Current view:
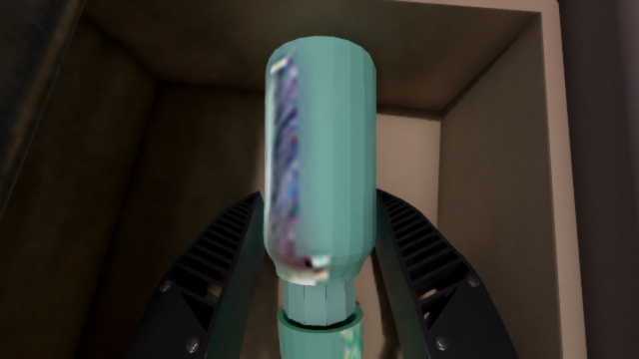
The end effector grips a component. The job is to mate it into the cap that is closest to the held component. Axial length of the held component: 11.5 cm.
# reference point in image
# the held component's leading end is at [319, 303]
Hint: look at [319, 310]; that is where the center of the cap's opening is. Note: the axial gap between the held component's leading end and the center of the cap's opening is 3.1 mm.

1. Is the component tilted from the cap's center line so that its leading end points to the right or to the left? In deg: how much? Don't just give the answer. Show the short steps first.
Leading end at [319, 303]
50 mm back along its center line: [317, 198]
If it were straight, that would be at [318, 198]
The difference has a component of 1.2 px to the left
At about 2.0 px/mm, that's 1.2 / 2.0 = 0.6 mm
Its tail end leans asin(0.6 / 50) = 1° that way, so its leading end points to the right
So: 1 degree right

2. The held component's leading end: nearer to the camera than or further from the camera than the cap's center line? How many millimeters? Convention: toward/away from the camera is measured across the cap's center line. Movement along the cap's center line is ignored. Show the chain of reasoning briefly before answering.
Leading end at [319, 303], cap at [319, 310]
Gap along the axis ≈ 3.1 mm
Pushed straight in, it lands at [319, 310]
Its miss has a component of 0.1 px further from the camera
Scale that way ≈ 0.91 px/mm
Offset = 0.1 / 0.91 = 0.1 mm
So: 0.1 mm further

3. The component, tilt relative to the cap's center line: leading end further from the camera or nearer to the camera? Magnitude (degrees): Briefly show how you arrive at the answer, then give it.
If it were straight, the component would be seen about 70° from end-on
It's seen about 63° from end-on
Its tail end leans 70 - 63 = 7° nearer to the camera, so its leading end points further from the camera
So: 7 degrees further

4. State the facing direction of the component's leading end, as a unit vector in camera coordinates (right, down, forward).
[0.02, 1.00, -0.05]

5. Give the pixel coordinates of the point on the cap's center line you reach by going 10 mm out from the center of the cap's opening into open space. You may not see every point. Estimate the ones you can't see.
[319, 288]

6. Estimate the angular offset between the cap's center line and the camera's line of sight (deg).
68
